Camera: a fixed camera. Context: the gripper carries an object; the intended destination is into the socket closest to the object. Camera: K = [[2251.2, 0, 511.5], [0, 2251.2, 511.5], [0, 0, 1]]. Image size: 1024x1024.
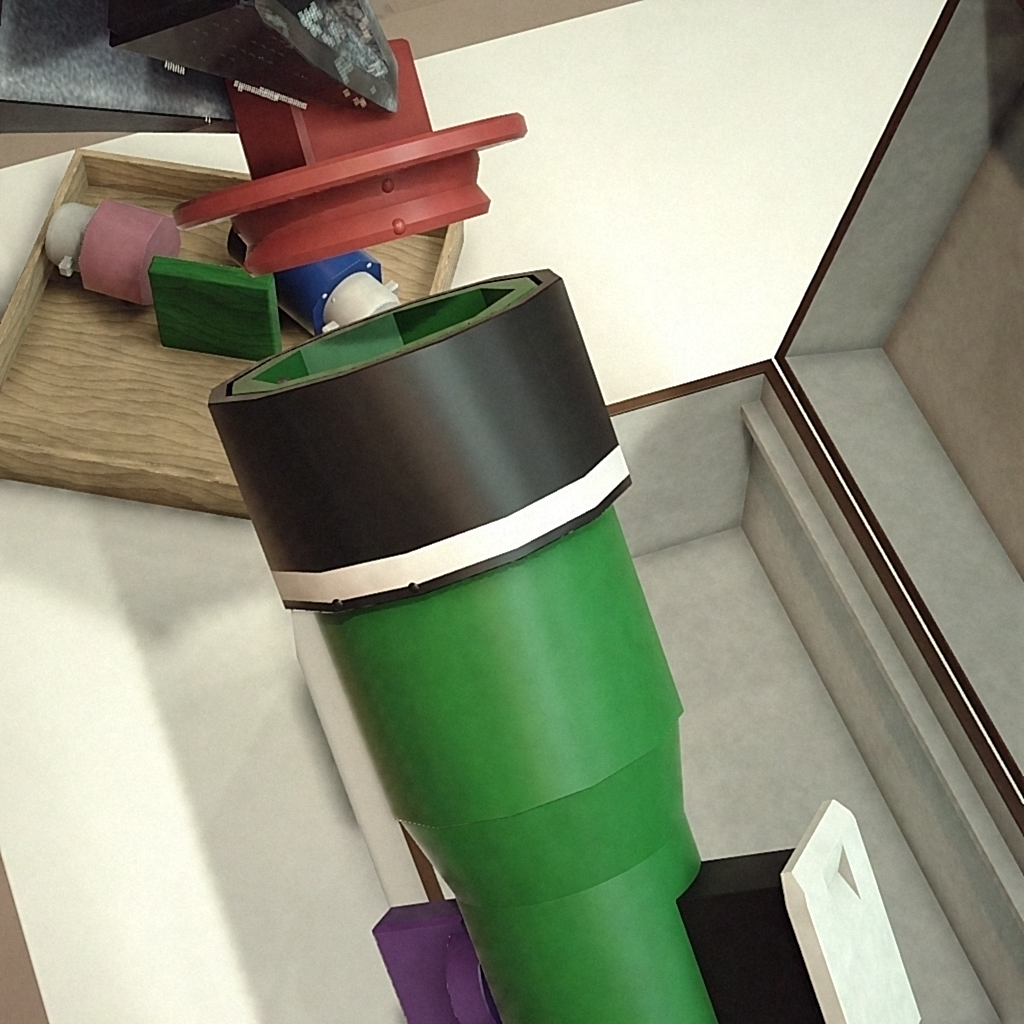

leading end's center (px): (370, 245)

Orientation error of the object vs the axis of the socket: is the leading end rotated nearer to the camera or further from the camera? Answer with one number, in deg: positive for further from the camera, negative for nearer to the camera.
-4
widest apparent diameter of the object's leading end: 254 px
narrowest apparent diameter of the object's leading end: 3 px
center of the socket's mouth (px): (383, 333)
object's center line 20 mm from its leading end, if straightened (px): (327, 125)
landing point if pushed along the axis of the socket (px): (401, 329)
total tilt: 6°
